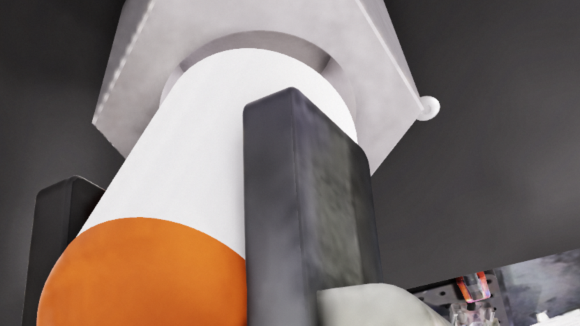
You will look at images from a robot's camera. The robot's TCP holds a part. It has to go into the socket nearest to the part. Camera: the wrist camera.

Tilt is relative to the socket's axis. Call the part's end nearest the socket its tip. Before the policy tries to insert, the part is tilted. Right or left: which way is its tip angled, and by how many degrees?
Right, 16 degrees
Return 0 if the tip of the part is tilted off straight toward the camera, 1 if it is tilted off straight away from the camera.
1
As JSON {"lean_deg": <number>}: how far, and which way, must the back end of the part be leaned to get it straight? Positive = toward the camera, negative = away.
{"lean_deg": -7}
